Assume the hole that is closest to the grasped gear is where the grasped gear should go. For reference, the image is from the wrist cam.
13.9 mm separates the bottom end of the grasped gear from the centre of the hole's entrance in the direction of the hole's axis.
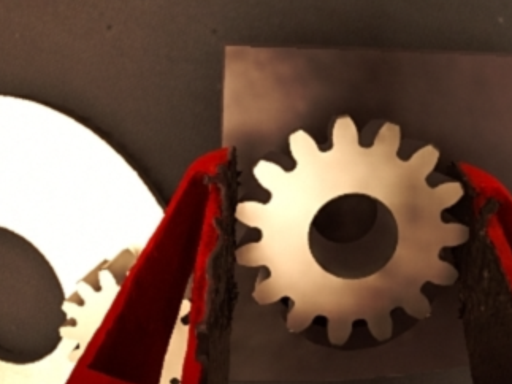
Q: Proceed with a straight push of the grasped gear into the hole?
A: Not yet. Tilt the grasped gear's rear end 6.3° to the right, pivoting on its leading end. Move the grasped gear 6 mm to the right and 18 mm toward the bottom of the picture. Then push it straight in.
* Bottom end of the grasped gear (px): (343, 210)
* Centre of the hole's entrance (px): (358, 269)
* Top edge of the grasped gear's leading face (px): (343, 115)
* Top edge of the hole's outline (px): (359, 180)
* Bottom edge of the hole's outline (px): (356, 350)
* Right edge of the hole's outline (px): (444, 263)
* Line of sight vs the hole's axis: 19.9°
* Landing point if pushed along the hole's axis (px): (333, 201)
